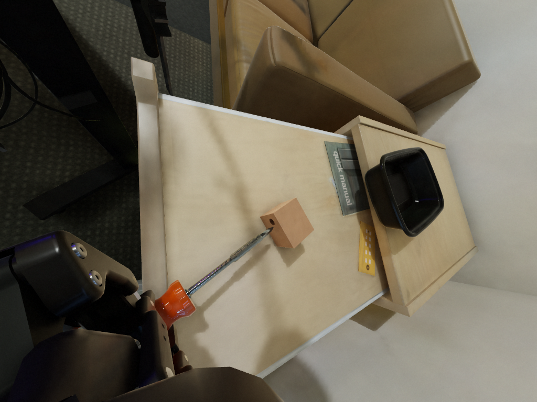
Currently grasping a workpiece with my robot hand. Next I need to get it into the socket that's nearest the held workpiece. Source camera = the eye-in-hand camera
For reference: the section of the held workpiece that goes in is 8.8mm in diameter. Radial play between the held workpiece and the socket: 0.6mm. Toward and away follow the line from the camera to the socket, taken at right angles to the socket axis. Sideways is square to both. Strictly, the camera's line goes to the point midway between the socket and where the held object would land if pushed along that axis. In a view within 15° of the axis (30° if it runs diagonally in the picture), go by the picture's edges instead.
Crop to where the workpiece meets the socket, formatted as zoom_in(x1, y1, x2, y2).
zoom_in(200, 160, 300, 260)
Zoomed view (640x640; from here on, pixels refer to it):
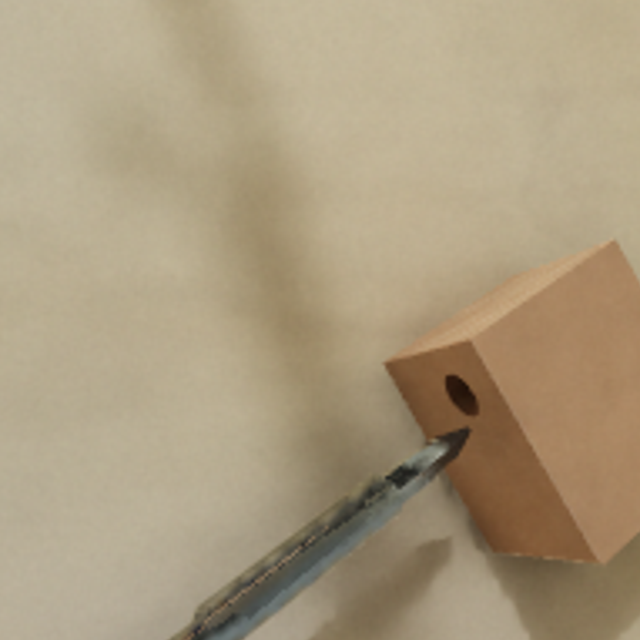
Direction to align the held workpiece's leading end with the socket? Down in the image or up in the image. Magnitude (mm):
up, 6.1 mm
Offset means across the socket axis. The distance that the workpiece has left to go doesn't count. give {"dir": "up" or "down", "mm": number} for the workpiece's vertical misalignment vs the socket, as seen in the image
{"dir": "down", "mm": 6.1}
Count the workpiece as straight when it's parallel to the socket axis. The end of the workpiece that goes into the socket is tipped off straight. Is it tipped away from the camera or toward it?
away
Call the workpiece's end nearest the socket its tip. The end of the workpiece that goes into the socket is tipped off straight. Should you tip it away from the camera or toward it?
toward
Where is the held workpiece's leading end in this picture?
(468, 429)
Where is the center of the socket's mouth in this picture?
(461, 395)
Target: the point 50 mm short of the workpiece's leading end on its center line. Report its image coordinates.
(262, 590)
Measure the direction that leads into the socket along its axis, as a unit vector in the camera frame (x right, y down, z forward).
[0.74, -0.46, 0.49]
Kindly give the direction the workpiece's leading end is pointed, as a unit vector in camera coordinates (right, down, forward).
[0.69, -0.43, 0.58]
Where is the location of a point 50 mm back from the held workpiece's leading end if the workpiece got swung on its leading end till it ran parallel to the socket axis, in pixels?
(253, 591)
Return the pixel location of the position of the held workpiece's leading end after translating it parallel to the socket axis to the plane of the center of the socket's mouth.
(484, 417)
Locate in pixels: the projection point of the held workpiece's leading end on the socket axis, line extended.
(445, 407)
